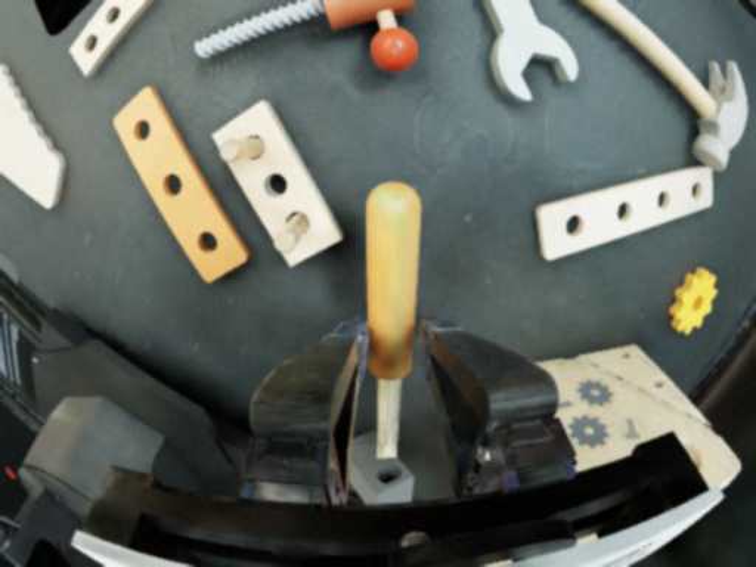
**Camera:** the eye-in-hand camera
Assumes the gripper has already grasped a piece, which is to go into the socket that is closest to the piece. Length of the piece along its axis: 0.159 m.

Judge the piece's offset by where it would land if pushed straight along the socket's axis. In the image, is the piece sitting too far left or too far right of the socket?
Left
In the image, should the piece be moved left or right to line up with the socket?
Right
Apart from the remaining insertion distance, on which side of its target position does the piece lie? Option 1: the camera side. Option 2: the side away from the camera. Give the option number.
2
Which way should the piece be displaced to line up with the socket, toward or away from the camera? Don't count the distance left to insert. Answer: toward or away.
toward
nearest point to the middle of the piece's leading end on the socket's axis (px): (389, 464)
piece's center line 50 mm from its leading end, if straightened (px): (387, 398)
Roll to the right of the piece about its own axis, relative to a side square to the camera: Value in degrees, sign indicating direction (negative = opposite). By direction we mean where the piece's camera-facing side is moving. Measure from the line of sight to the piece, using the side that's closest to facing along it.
6.6
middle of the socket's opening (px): (389, 474)
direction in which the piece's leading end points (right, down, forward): [0.00, 0.88, 0.48]
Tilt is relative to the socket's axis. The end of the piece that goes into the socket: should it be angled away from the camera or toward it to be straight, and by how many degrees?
Toward the camera, 4.7°
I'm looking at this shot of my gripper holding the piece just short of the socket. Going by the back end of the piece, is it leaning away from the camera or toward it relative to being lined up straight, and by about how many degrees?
Toward the camera, 4.7°
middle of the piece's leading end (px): (386, 456)
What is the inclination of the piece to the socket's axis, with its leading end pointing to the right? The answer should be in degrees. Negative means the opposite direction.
-0.8
